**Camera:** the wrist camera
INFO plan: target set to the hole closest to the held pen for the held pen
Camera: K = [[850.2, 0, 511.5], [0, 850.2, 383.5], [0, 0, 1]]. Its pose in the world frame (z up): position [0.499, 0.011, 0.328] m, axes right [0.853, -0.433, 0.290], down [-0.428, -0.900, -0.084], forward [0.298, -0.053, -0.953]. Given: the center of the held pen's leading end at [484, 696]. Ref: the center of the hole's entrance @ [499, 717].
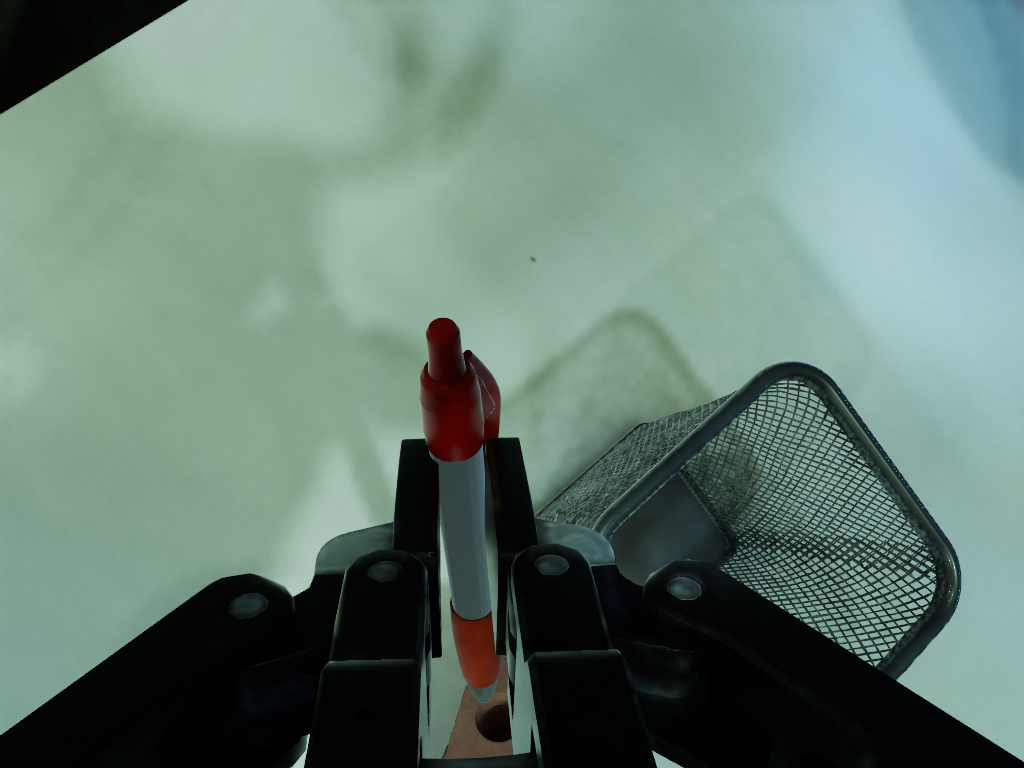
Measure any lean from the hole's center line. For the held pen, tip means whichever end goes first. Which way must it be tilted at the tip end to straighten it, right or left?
right
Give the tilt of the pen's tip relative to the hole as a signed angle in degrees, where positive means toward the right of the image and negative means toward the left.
-2.8°
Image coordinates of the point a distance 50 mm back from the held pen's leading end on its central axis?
[474, 611]
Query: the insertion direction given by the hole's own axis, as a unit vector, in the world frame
[0.00, -0.65, -0.76]
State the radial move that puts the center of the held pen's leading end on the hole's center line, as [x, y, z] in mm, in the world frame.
[3.5, 0.9, -0.7]
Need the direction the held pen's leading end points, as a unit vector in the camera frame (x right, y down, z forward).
[0.02, 0.68, 0.74]
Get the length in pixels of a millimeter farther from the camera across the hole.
3.3
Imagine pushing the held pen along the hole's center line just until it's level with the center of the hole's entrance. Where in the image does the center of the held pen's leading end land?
[491, 726]
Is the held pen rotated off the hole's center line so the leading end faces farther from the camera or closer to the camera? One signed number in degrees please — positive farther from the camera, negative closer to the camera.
-1.2
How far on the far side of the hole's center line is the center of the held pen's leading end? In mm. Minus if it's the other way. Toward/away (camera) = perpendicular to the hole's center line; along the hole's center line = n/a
-2.2
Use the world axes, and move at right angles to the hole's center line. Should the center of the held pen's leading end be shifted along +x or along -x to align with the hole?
+x
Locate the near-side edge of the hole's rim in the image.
[504, 741]
